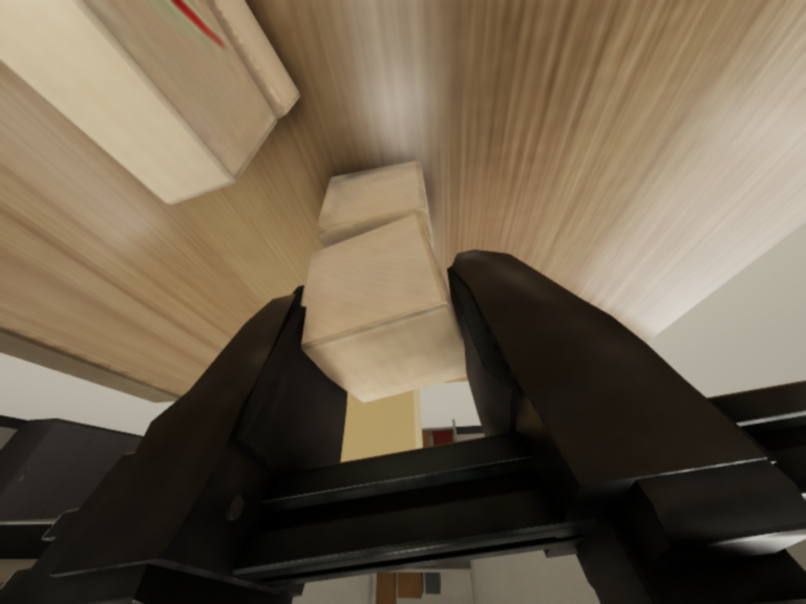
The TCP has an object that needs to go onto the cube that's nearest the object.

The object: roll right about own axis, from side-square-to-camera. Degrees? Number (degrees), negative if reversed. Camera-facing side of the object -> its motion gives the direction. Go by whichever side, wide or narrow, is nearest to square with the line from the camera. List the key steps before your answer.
Across its leading end, its midline runs from (339, 290) to (436, 255)
Square to the camera, that would run from (332, 278) to (438, 269)
So it's rolled about 20° left
Answer: -20
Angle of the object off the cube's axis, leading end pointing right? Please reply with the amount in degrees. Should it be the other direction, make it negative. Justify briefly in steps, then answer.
Leading end at (386, 273)
20 mm back along its center line: (390, 327)
If it were straight, that would be at (384, 332)
The difference has a component of 6.2 px right
At about 4.14 px/mm, that's 6.2 / 4.14 = 1.5 mm
Its rear end leans asin(1.5 / 20) = 4° that way, so its leading end points left
Answer: -4
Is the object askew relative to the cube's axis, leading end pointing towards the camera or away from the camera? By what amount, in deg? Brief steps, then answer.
If it were straight, the object would be seen about 46° from end-on
It's seen about 40° from end-on
Its rear end leans 46 - 40 = 6° towards the camera, so its leading end points away from the camera
Answer: Away, 6 degrees
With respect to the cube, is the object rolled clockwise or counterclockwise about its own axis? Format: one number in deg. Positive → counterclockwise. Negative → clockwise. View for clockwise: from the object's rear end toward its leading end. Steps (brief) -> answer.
Across its leading end, its midline runs from (339, 290) to (436, 255)
Matched to the cube, that would run from (335, 285) to (438, 261)
So it's rolled about 8° counterclockwise
Answer: +8
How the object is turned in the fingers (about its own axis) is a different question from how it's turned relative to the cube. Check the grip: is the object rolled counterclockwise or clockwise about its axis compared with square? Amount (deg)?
Counterclockwise, 9 degrees
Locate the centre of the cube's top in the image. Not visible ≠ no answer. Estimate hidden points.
(383, 261)
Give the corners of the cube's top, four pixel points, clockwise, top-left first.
(312, 231), (427, 208), (439, 284), (352, 298)
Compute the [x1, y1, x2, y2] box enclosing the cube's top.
[312, 208, 439, 298]
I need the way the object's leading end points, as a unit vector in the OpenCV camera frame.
[-0.10, -0.72, 0.68]
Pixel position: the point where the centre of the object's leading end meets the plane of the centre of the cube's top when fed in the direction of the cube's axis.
(386, 261)
